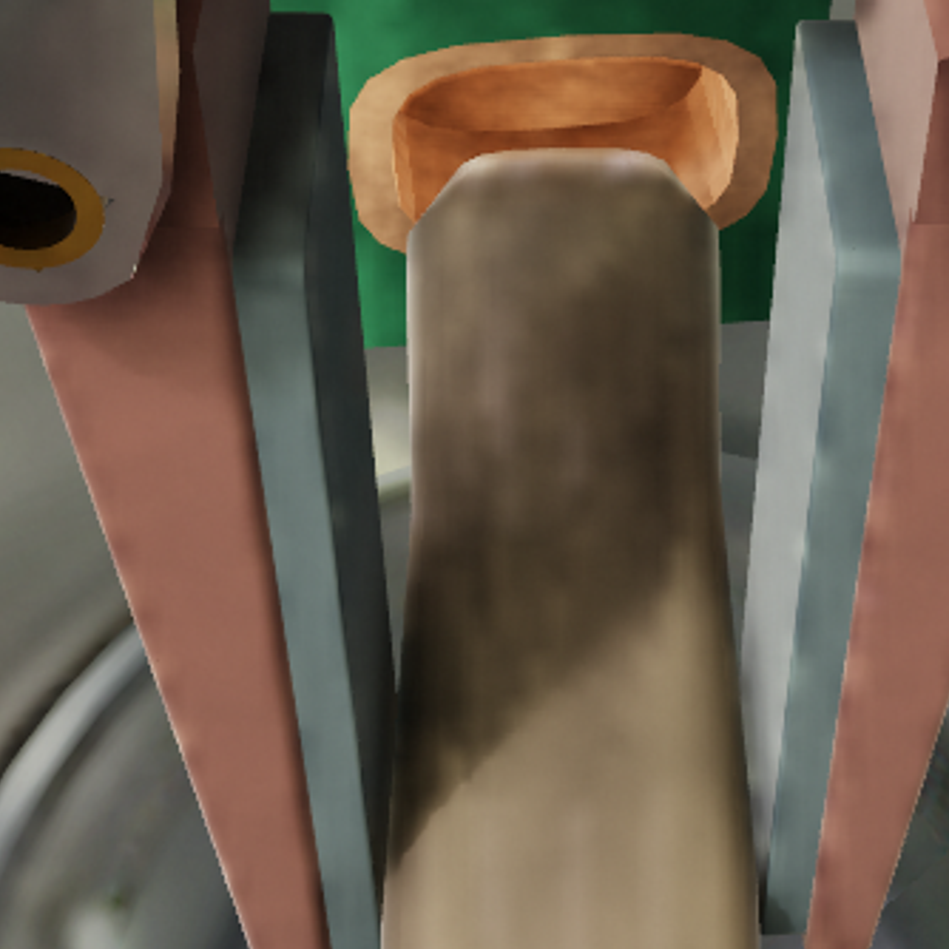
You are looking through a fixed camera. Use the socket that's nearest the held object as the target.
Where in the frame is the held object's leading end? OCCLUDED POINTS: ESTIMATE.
(565, 190)

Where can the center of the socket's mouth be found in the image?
(568, 151)

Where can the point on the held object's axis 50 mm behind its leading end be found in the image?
(573, 706)

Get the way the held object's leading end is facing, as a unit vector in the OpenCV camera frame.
[-0.13, -0.72, 0.68]

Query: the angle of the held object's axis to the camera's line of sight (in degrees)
43.5 deg

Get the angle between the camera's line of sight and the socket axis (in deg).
40.3 deg

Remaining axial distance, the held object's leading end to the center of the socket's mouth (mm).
1.5 mm

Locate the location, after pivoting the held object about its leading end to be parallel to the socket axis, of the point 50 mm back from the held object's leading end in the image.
(659, 678)

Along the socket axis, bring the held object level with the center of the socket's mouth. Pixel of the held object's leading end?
(563, 178)

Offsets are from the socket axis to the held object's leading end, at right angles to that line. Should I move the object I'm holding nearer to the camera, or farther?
I should move it nearer.

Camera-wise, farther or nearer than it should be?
Farther

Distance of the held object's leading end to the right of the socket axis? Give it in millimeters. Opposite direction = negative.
-0.8

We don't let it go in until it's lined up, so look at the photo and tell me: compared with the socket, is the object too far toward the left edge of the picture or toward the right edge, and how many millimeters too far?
Toward the left edge, 0.8 mm

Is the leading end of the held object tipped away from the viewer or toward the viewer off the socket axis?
Toward

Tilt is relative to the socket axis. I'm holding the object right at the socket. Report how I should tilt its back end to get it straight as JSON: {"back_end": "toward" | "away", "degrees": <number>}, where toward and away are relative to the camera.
{"back_end": "toward", "degrees": 1.8}

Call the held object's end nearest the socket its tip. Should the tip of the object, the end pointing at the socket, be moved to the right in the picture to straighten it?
No
